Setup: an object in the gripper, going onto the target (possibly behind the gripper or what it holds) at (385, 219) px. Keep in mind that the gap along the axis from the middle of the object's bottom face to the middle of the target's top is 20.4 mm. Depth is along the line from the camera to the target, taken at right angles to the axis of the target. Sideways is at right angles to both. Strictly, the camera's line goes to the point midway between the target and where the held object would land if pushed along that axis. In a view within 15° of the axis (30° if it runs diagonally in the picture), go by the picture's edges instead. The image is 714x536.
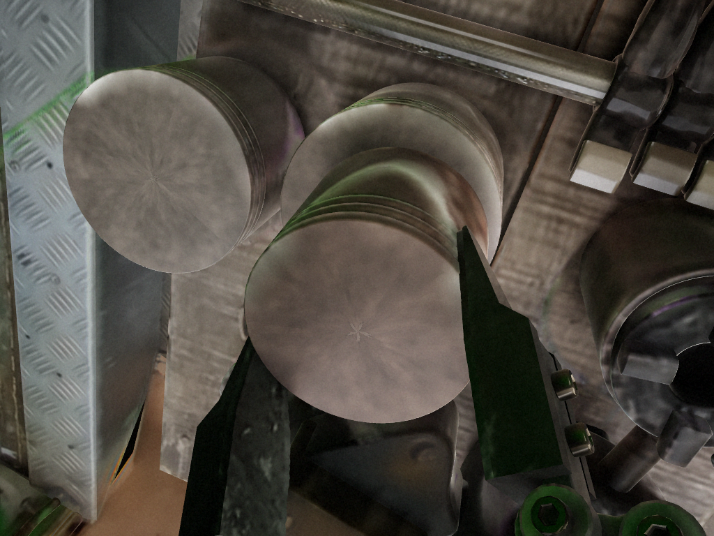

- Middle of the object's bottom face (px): [395, 236]
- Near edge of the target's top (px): [442, 117]
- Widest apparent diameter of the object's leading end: 183 px
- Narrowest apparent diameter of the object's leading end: 164 px
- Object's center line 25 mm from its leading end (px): [379, 275]
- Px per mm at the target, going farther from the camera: 2.7
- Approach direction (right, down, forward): [0.24, -0.40, 0.89]
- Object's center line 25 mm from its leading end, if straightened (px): [378, 268]
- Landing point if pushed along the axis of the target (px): [405, 215]

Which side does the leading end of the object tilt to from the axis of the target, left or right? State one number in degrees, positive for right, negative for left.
-3

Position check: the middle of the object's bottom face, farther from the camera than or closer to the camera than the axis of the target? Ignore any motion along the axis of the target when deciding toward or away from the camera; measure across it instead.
Closer

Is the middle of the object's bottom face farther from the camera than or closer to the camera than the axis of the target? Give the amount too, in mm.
4.8 mm closer

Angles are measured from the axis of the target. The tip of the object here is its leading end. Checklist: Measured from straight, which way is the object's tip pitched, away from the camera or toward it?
The tip is pitched 4° toward the camera.

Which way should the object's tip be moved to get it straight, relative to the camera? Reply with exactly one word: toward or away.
away
